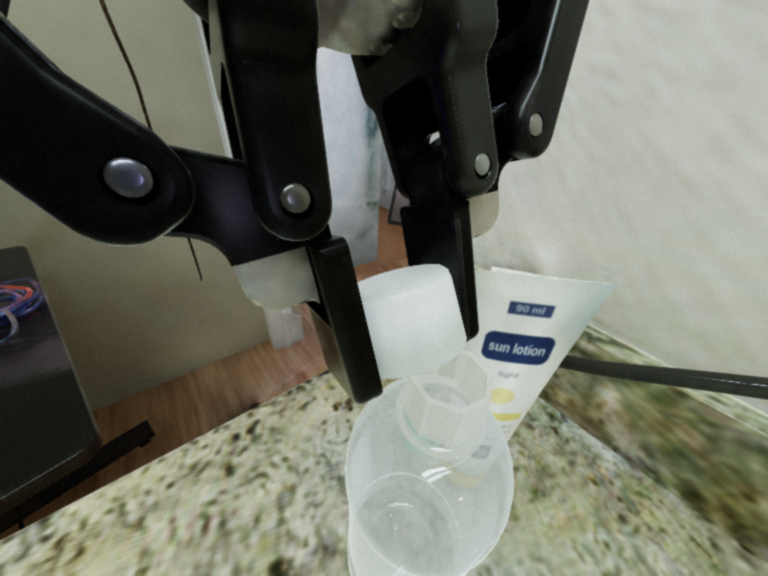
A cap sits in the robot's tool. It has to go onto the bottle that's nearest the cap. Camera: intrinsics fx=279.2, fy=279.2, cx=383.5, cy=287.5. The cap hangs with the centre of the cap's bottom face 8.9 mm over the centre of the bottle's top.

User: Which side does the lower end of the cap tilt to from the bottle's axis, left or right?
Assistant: Right

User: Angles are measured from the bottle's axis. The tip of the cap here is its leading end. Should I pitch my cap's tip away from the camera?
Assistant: Yes.

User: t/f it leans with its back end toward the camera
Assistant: false

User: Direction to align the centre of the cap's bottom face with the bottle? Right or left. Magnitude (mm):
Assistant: Right, 12.0 mm

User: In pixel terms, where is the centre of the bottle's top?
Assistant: (451, 374)

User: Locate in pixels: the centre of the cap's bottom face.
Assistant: (410, 347)

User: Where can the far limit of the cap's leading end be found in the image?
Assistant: (423, 324)

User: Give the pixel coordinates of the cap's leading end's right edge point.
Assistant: (466, 340)

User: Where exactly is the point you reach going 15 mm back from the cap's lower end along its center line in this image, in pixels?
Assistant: (395, 293)

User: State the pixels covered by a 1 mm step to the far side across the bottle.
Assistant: 2.8

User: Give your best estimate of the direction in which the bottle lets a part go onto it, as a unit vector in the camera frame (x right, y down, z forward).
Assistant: [-0.05, 0.83, 0.55]

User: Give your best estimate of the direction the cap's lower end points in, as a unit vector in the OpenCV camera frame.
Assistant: [0.26, 0.94, 0.20]

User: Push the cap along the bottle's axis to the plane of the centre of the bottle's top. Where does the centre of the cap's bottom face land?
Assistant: (407, 370)
